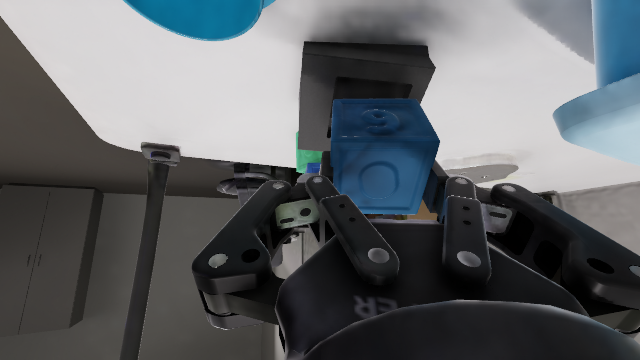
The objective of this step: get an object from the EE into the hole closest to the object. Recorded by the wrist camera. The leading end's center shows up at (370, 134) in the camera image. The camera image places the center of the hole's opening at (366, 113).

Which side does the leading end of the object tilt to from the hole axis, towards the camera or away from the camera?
Away

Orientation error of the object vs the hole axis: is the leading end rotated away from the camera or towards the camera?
Away

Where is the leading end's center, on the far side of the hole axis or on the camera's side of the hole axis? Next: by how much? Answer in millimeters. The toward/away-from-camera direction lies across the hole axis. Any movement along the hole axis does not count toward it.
0.2 mm to the camera's side

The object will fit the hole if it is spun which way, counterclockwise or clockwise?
clockwise

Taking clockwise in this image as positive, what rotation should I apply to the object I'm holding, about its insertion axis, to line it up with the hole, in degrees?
+8°
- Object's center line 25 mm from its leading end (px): (374, 153)
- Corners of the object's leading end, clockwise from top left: (332, 97), (417, 97), (402, 164), (332, 164)
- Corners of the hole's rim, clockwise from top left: (336, 75), (413, 84), (390, 144), (326, 138)
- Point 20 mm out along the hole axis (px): (368, 128)
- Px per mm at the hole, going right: 1.3
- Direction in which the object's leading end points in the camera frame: [0.06, -0.64, 0.77]
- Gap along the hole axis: 27.0 mm
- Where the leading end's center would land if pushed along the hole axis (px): (366, 113)
